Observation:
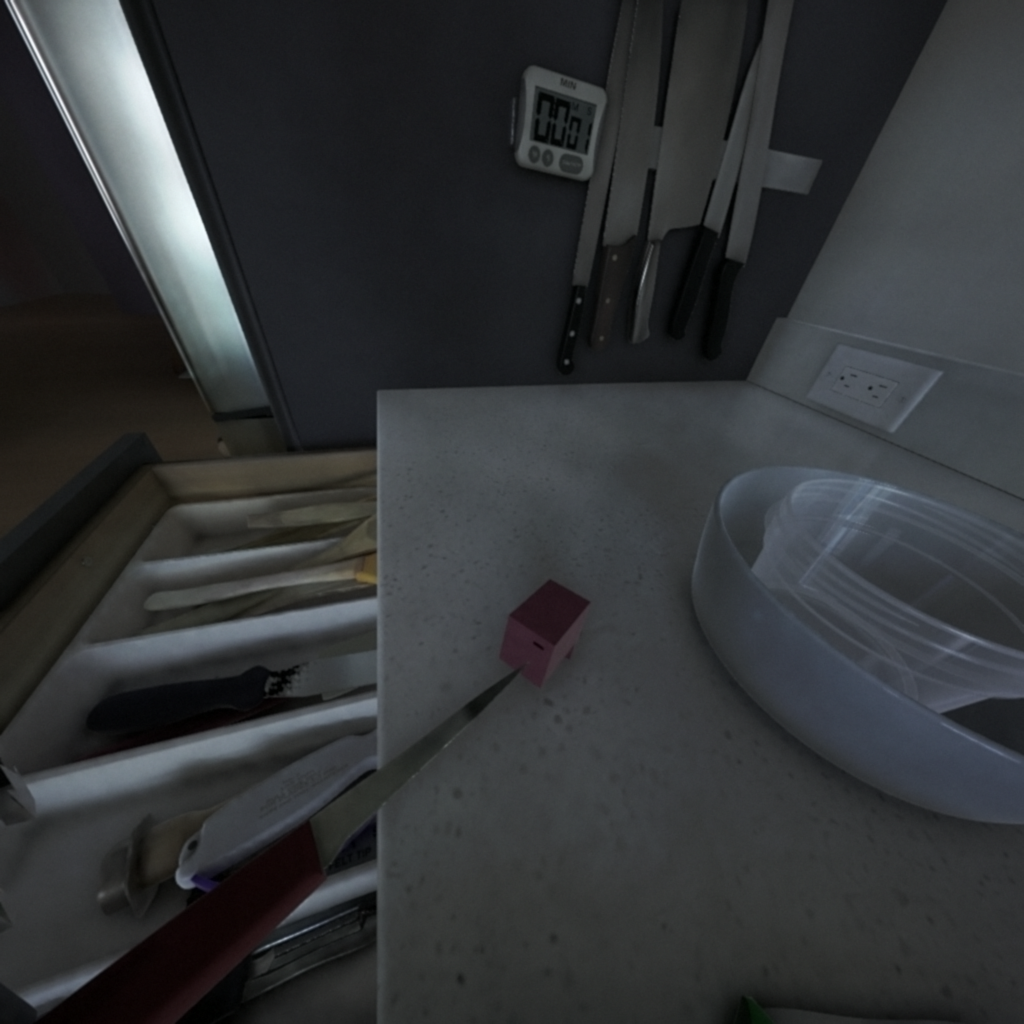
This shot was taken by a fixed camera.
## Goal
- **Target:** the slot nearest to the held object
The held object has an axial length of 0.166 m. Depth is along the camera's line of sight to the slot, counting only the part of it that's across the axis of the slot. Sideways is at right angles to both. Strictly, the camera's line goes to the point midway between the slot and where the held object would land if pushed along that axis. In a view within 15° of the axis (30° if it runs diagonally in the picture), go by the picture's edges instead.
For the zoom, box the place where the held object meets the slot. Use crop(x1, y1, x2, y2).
crop(470, 610, 570, 710)
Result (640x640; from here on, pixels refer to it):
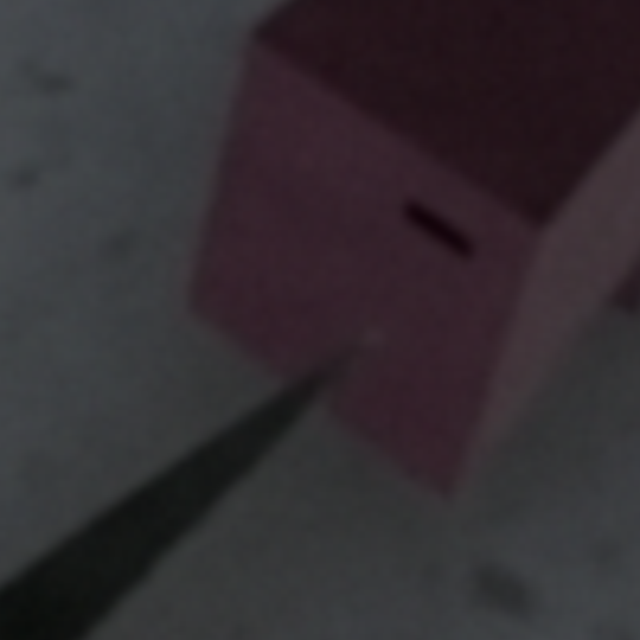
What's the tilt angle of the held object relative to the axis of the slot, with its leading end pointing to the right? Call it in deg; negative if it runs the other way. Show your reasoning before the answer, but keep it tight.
Leading end at [384, 327]
20 mm back along its center line: [133, 535]
If it were straight, that would be at [190, 552]
The difference has a component of 54.6 px to the left
At about 19.28 px/mm, that's 54.6 / 19.28 = 2.8 mm
Its rear end leans asin(2.8 / 20) = 8° that way, so its leading end points to the right
Answer: 8
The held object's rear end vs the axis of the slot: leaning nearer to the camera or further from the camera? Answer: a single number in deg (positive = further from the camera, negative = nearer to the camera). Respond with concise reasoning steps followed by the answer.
If it were straight, the held object would be seen about 51° from end-on
It's seen about 62° from end-on
Its rear end leans 62 - 51 = 11° further from the camera, so its leading end points nearer to the camera
Answer: 11
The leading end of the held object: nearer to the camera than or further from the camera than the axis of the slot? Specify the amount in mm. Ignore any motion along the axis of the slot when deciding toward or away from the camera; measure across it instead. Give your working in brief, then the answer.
Leading end at [384, 327], slot at [438, 227]
Gap along the axis ≈ 5.3 mm
Pushed straight in, it lands at [428, 276]
Its miss has a component of 41.0 px further from the camera
Scale that way ≈ 10.87 px/mm
Offset = 41.0 / 10.87 = 3.8 mm
Answer: Further, 3.8 mm
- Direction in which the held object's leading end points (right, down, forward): [0.73, -0.32, 0.61]
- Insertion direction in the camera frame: [0.57, -0.27, 0.78]
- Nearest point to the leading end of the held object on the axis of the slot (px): [393, 277]
